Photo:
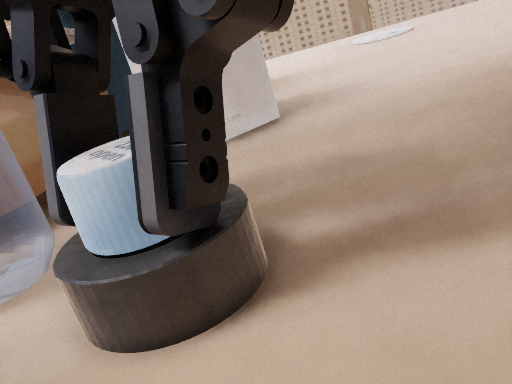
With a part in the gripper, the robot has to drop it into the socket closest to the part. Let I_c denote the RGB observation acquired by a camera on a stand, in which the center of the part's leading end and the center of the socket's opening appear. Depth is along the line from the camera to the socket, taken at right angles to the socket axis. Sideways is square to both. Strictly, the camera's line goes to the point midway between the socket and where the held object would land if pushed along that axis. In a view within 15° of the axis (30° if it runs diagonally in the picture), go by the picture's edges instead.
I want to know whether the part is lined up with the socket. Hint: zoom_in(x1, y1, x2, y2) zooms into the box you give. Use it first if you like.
zoom_in(10, 70, 270, 330)
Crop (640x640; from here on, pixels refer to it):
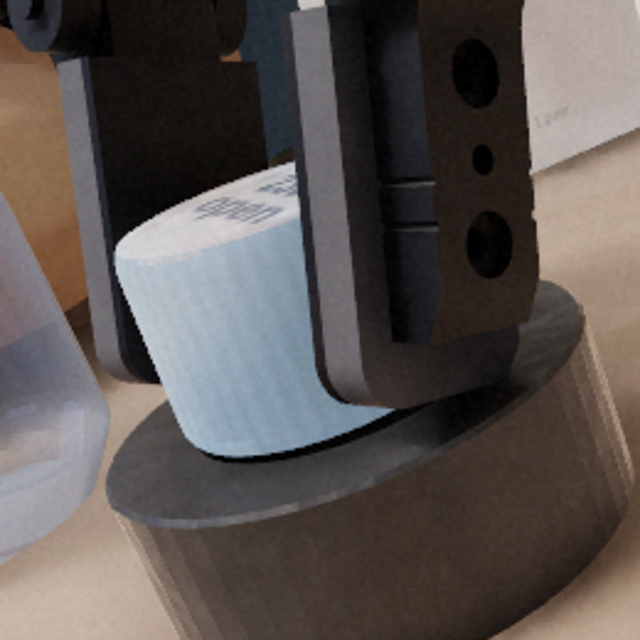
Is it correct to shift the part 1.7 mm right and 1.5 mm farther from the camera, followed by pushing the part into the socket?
Yes. It's already straight, so go ahead.
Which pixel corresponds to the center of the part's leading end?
[332, 378]
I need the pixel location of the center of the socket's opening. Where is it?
[348, 377]
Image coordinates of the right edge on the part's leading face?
[470, 323]
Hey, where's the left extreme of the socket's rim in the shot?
[195, 439]
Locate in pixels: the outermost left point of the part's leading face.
[186, 435]
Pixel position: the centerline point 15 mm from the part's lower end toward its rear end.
[284, 259]
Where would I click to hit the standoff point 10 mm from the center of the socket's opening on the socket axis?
[317, 301]
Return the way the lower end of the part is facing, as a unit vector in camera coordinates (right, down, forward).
[0.27, 0.89, 0.36]
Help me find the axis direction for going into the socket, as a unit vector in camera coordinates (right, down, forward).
[0.27, 0.90, 0.35]
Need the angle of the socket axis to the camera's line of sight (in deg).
70
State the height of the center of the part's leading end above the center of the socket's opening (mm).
1.3
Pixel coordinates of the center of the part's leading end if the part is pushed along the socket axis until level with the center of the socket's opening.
[336, 387]
